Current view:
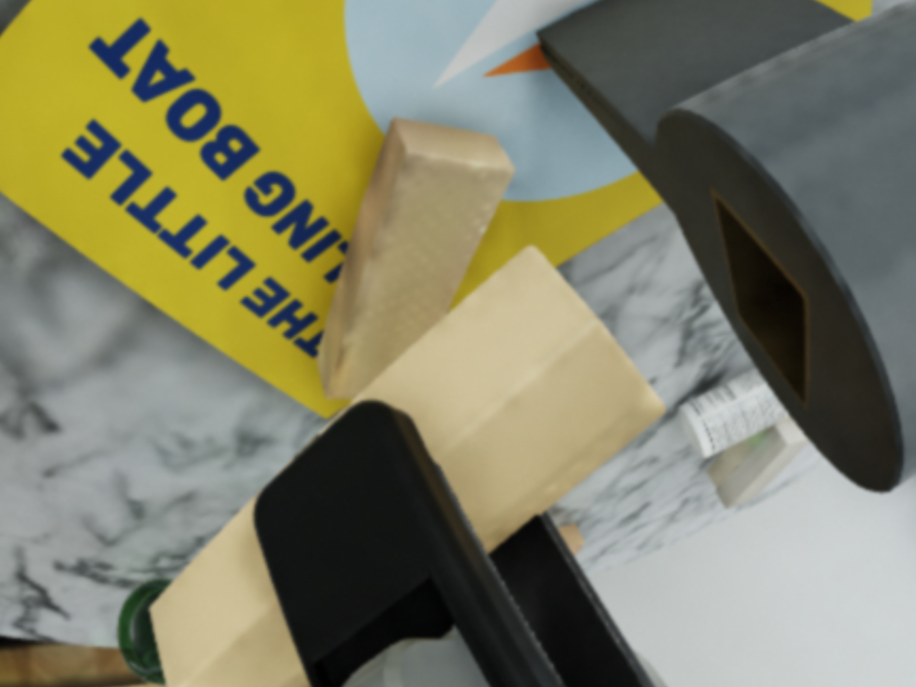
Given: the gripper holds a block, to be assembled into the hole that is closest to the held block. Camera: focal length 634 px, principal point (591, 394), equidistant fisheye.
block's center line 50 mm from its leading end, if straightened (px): (286, 526)
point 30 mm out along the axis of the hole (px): (566, 426)
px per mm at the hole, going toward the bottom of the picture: 7.7
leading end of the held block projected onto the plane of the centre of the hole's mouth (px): (744, 251)
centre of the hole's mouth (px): (765, 308)

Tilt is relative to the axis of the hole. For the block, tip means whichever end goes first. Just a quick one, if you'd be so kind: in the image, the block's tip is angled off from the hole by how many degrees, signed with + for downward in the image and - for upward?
-9°
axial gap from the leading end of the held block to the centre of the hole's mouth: 19.6 mm

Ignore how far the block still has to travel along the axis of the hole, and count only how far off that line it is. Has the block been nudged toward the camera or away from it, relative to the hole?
Toward it

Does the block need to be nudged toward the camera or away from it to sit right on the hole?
Away from it
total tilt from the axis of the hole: 9°
